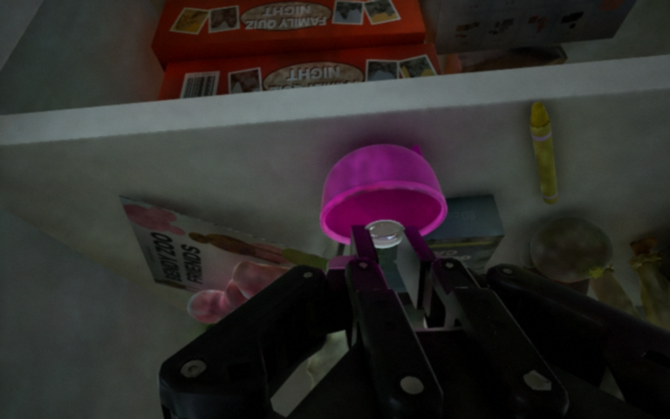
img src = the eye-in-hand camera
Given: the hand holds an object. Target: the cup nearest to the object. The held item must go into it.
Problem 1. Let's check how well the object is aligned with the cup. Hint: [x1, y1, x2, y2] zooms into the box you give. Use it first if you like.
[240, 80, 460, 300]
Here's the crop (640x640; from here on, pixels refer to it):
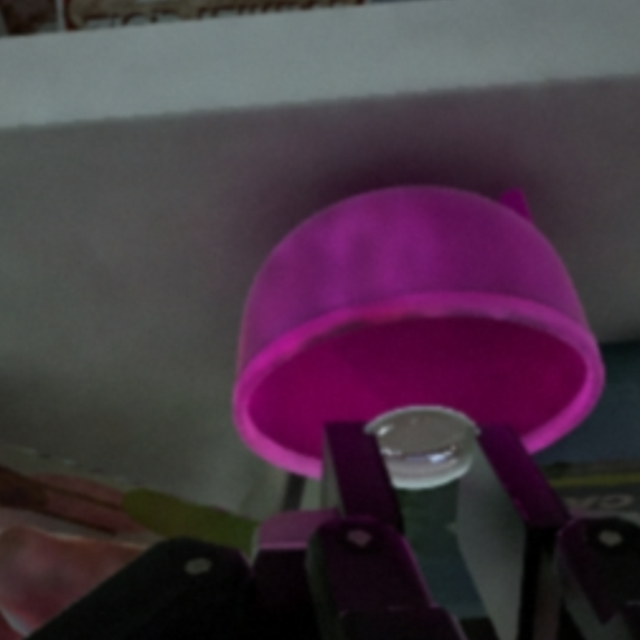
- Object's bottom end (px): (416, 430)
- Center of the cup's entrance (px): (416, 409)
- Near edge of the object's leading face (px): (412, 400)
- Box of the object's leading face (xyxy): [358, 399, 475, 457]
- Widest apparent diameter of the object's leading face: 118 px
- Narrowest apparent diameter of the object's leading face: 57 px
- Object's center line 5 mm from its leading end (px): (419, 457)
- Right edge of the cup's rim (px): (591, 390)
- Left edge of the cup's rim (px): (248, 428)
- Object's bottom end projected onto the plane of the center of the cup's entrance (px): (414, 411)
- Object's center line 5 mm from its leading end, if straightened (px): (419, 458)
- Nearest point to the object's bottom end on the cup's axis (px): (419, 428)
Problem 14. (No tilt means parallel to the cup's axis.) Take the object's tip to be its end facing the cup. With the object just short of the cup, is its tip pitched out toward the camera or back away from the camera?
Back away from the camera
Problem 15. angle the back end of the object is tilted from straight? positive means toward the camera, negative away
+3°
